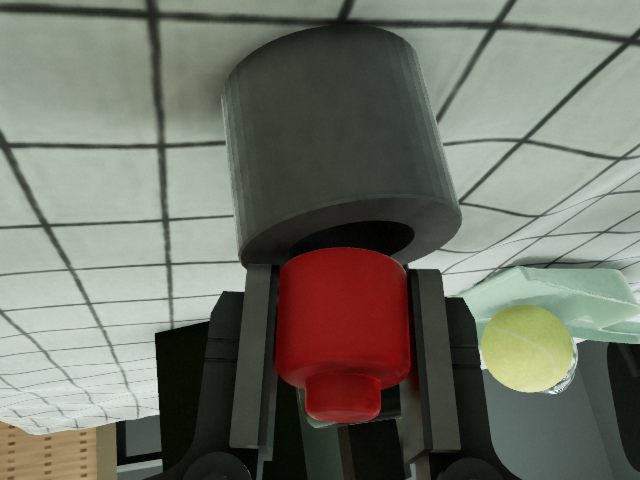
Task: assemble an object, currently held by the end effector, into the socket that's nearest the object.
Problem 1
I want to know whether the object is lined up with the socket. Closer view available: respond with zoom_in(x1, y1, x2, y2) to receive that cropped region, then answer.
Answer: zoom_in(220, 180, 520, 480)
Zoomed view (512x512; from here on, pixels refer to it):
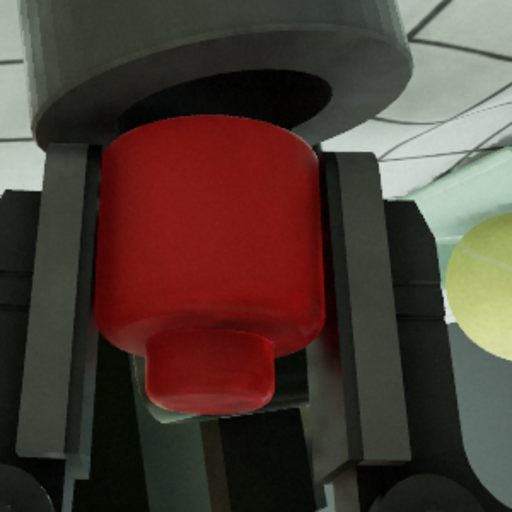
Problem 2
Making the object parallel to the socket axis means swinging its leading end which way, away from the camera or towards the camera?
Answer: Towards
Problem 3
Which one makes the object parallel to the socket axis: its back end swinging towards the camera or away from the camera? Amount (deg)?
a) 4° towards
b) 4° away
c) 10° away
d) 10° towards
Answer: c
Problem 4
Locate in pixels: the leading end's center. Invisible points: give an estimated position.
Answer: (208, 164)
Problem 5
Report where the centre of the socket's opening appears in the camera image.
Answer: (223, 114)
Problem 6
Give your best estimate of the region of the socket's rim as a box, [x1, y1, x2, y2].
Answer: [115, 69, 331, 152]
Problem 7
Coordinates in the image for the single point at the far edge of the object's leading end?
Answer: (215, 207)
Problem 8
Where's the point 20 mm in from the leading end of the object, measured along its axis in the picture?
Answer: (208, 313)
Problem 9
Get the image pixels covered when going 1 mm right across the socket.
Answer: 7.5
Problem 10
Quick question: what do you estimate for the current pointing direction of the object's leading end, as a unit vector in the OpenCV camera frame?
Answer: [0.02, -0.87, 0.50]
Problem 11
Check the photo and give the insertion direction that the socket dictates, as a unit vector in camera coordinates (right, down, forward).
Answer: [-0.15, -0.92, 0.35]
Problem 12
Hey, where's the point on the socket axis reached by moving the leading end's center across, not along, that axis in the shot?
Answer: (232, 161)
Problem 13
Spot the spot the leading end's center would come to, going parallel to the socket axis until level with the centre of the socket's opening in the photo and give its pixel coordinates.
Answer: (200, 116)
